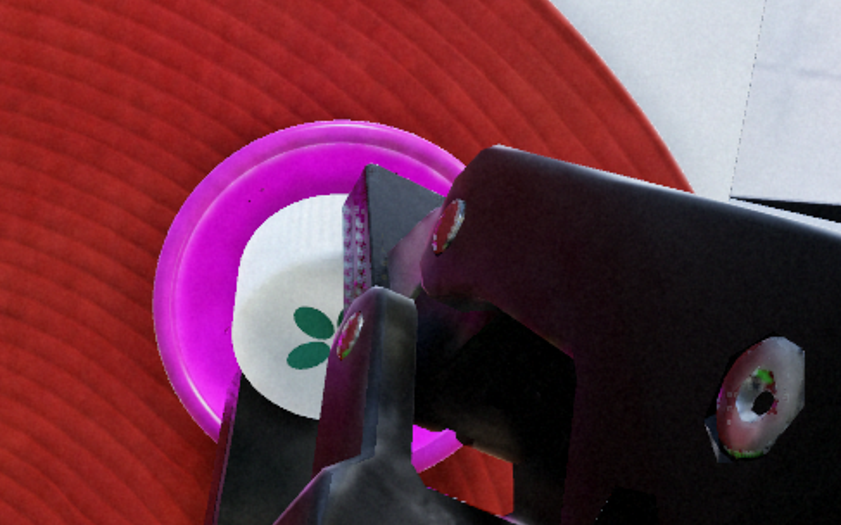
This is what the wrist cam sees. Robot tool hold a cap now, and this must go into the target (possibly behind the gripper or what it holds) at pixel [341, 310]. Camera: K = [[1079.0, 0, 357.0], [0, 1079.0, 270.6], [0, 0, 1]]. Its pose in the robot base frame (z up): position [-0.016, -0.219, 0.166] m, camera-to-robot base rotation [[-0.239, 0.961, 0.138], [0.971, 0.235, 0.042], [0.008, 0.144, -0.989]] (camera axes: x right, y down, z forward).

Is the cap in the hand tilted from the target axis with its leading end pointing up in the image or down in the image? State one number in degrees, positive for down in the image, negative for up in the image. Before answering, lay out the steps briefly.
Leading end at (338,278)
10 mm back along its center line: (338,317)
If it were straight, that would be at (337,289)
The difference has a component of 28.9 px down in the image
At about 7.0 px/mm, that's 28.9 / 7.0 = 4.1 mm
Its back end leans asin(4.1 / 10) = 24° that way, so its leading end points up in the image
Answer: -24

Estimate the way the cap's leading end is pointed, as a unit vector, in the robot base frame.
[-0.40, -0.11, -0.91]

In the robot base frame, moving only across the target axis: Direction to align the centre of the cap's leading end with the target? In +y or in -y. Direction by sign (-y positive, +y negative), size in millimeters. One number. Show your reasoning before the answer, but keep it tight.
Move right ≈ 0.4 mm, along [-0.24, 0.97, 0.00]
Move down in the image ≈ 6.3 mm, along [0.97, 0.24, 0.00]
y: 0.4 × 0.97 + 6.3 × 0.24 = 1.9 mm
Answer: -1.9

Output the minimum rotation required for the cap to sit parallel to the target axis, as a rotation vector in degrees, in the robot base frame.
[6, -24, 0]

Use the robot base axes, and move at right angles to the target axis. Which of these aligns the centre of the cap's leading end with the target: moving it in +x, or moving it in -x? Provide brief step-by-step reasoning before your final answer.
Move right ≈ 0.4 mm, along [-0.24, 0.97, 0.00]
Move down in the image ≈ 6.3 mm, along [0.97, 0.24, 0.00]
x: 0.4 × -0.24 + 6.3 × 0.97 = 6.0 mm
Answer: +x

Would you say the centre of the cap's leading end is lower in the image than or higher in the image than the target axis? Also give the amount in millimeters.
6.3 mm higher

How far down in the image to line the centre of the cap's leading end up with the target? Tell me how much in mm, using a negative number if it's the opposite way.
6.3
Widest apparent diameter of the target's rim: 341 px
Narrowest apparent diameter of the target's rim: 330 px
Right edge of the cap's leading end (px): (437,278)
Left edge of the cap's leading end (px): (238,279)
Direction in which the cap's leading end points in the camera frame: [-0.02, -0.54, 0.84]
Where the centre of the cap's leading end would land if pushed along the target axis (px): (339,271)
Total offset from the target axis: 6.3 mm
